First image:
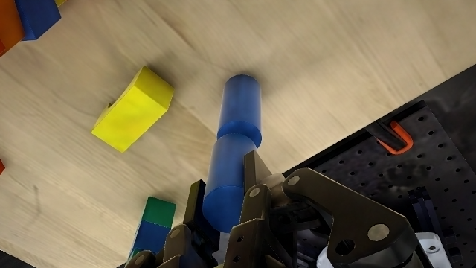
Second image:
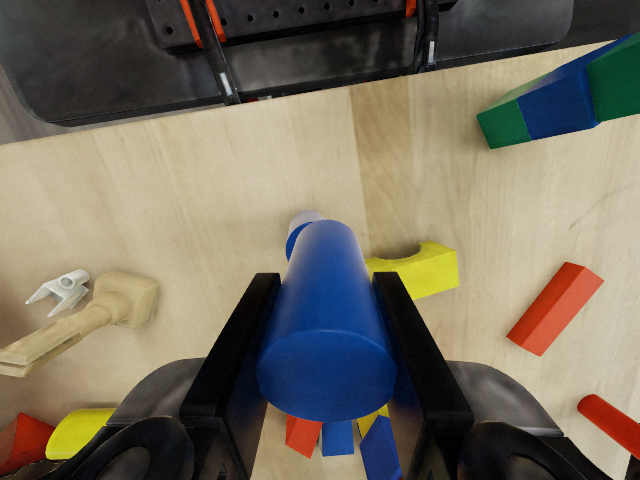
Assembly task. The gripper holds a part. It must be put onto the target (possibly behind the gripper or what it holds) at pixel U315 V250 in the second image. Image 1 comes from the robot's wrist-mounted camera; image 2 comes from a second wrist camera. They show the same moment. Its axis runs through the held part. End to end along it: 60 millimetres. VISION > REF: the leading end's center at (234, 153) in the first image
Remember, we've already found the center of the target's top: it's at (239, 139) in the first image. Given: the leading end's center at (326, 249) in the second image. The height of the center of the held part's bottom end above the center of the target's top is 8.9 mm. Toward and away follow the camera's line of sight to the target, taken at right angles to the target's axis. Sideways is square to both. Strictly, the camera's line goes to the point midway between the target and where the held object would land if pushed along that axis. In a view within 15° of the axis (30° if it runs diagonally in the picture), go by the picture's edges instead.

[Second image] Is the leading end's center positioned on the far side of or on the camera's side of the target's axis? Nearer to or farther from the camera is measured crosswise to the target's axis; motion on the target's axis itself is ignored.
Camera's side
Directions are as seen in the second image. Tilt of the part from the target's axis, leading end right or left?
Right
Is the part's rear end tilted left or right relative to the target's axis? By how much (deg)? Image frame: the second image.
11 degrees left
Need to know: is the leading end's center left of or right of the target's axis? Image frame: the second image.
Right
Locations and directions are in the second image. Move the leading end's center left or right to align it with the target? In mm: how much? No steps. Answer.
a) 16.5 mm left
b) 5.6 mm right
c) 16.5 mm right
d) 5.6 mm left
d
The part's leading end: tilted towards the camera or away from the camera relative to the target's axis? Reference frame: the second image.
Towards
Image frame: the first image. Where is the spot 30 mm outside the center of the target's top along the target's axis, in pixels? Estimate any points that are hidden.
(237, 171)
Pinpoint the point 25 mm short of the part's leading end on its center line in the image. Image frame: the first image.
(233, 174)
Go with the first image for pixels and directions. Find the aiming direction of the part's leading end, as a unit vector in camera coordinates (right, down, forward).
[0.02, -0.42, 0.91]
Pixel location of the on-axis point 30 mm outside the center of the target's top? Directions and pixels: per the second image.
(322, 274)
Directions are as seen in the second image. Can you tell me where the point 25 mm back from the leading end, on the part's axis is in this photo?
(326, 281)
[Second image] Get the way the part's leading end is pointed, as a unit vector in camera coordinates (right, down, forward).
[0.03, -0.41, 0.91]
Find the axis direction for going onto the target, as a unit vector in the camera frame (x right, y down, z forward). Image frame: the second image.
[-0.11, -0.24, 0.97]
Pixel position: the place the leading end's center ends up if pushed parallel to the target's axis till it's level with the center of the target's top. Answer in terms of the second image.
(324, 244)
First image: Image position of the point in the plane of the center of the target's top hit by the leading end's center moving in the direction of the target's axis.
(235, 144)
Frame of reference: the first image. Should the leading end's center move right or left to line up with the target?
Right
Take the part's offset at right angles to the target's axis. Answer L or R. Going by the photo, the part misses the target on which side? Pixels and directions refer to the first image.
L
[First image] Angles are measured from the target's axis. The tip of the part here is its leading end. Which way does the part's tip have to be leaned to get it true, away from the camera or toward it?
Toward
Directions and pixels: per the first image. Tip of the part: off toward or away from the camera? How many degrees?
Away, 14°
